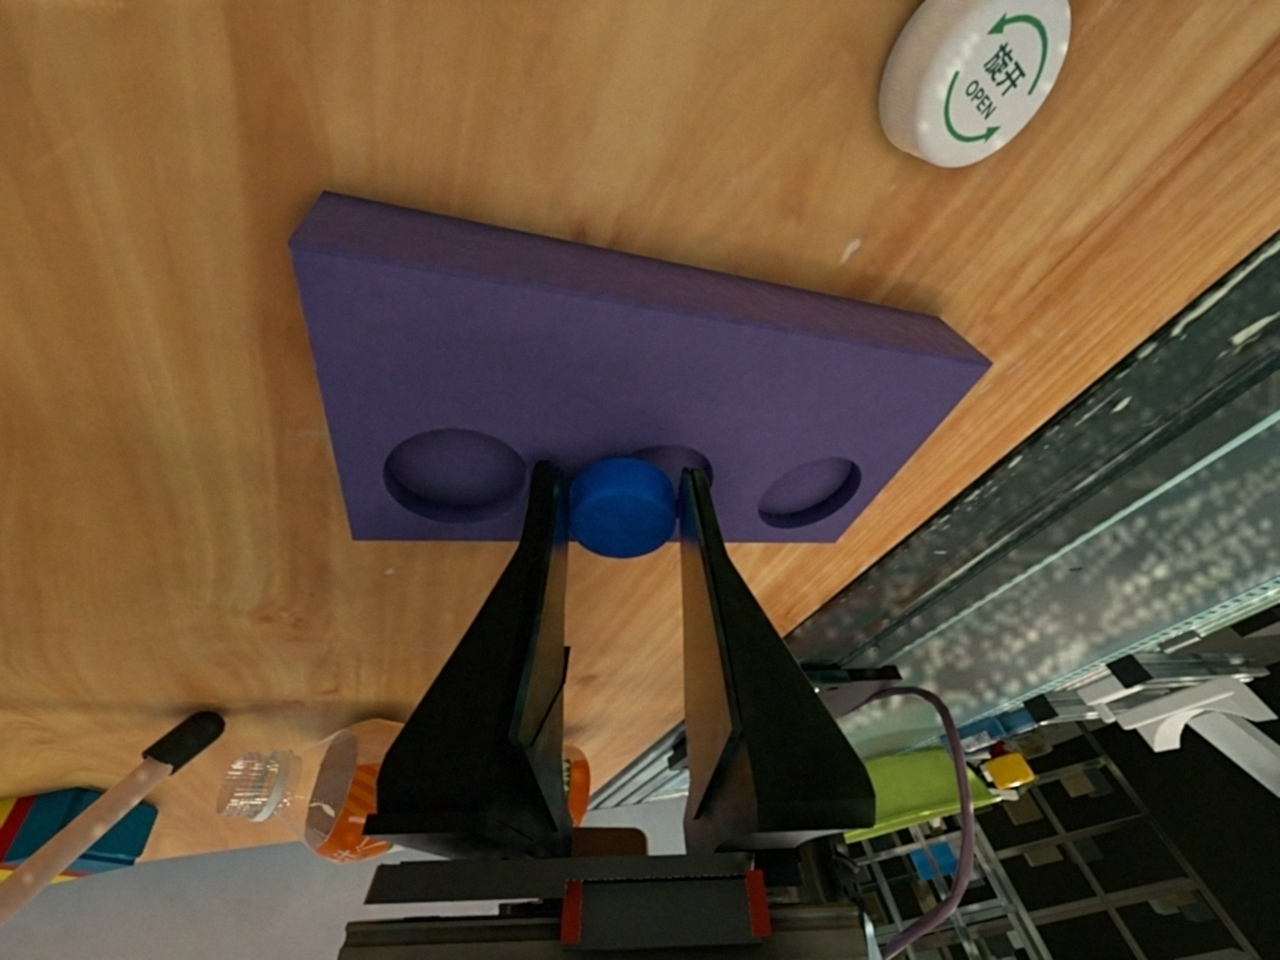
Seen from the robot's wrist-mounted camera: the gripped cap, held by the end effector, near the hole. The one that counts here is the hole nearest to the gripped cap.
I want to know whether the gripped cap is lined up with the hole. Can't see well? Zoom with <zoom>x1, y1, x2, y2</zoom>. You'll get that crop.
<zoom>440, 320, 800, 680</zoom>
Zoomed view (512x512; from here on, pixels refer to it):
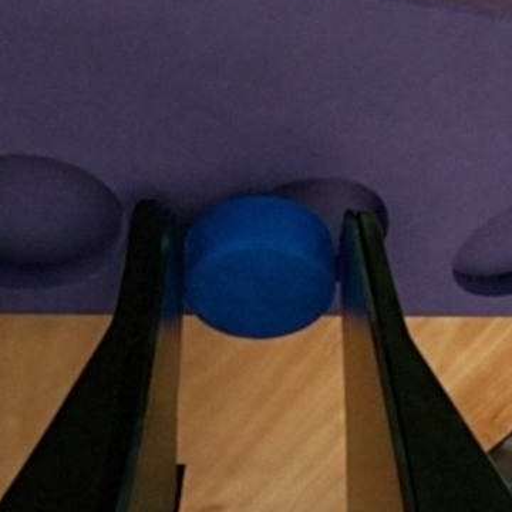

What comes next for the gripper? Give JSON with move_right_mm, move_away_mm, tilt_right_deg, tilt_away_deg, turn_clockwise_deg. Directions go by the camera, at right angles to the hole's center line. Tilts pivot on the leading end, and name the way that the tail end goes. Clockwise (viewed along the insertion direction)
{"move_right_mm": 10.2, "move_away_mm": 4.3, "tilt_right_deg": 9, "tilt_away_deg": 5, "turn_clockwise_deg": 0}

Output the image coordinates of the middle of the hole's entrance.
(306, 240)

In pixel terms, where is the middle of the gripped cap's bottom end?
(259, 251)

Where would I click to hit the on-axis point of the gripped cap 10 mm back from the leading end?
(259, 288)

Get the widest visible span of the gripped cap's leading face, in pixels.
148

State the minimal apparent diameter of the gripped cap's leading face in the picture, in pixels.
104

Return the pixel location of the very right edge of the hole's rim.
(389, 219)

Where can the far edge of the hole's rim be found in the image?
(317, 289)

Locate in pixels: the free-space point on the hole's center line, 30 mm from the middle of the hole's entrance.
(341, 359)

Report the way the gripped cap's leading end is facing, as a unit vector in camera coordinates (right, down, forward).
[-0.03, -0.69, 0.73]

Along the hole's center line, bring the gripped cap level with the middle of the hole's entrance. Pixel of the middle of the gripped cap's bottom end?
(256, 239)
